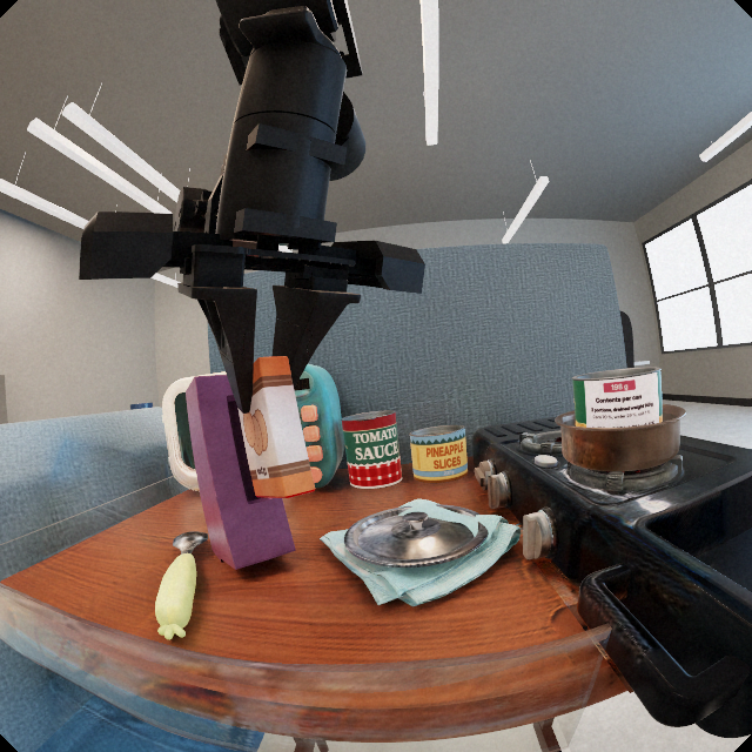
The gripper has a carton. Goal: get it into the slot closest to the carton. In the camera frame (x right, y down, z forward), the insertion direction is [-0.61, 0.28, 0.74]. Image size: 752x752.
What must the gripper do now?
Move the carton 4.5 mm toward the bottom of the picture. Then guide it straight in.
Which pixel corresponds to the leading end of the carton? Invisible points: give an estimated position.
(256, 437)
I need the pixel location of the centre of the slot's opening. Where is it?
(248, 447)
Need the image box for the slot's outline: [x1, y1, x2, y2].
[226, 393, 273, 504]
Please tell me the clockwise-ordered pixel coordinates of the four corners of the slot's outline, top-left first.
(226, 395), (251, 393), (273, 498), (248, 504)
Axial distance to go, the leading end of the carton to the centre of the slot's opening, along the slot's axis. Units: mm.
19.1 mm
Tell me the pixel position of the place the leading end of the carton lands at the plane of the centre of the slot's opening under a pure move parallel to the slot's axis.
(247, 441)
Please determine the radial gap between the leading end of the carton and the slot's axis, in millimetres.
4.5
